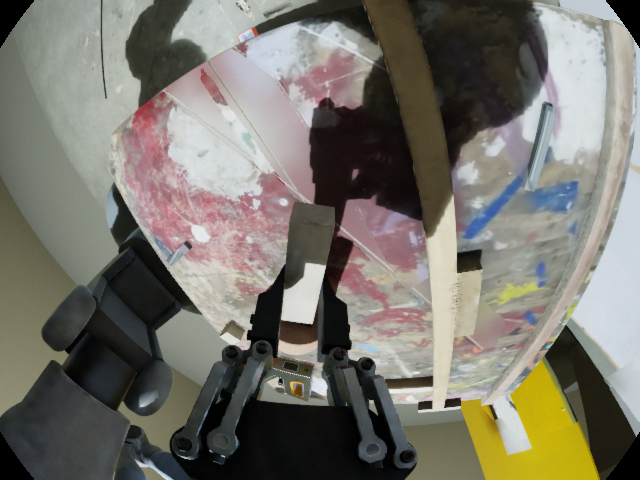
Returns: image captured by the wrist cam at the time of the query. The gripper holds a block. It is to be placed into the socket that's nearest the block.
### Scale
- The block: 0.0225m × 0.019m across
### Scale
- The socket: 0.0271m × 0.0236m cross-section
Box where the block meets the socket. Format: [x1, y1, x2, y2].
[220, 200, 400, 380]
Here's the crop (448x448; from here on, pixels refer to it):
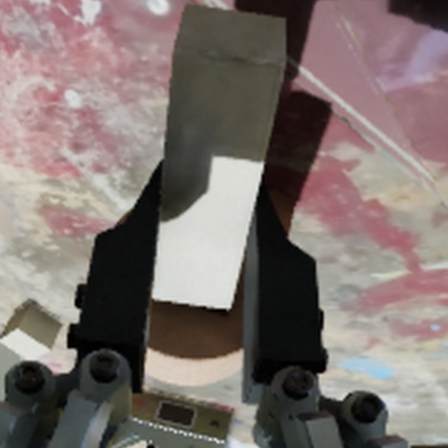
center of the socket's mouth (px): [194, 269]
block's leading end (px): [194, 278]
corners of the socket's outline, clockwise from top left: [163, 224], [247, 248], [228, 317], [139, 291]
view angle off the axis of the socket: 22°
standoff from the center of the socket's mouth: 4.1 mm
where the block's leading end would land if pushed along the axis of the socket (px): [193, 283]
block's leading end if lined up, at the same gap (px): [195, 264]
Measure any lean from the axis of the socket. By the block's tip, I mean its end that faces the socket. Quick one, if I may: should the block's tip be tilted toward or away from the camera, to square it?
Away
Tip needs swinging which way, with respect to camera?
Away from the camera.
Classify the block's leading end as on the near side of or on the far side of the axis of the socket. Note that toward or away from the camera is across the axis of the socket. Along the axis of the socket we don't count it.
near side
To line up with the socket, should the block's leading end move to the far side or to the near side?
far side
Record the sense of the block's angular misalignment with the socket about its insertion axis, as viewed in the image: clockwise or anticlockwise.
anticlockwise
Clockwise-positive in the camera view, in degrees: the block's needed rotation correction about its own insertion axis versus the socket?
9°
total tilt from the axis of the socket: 16°
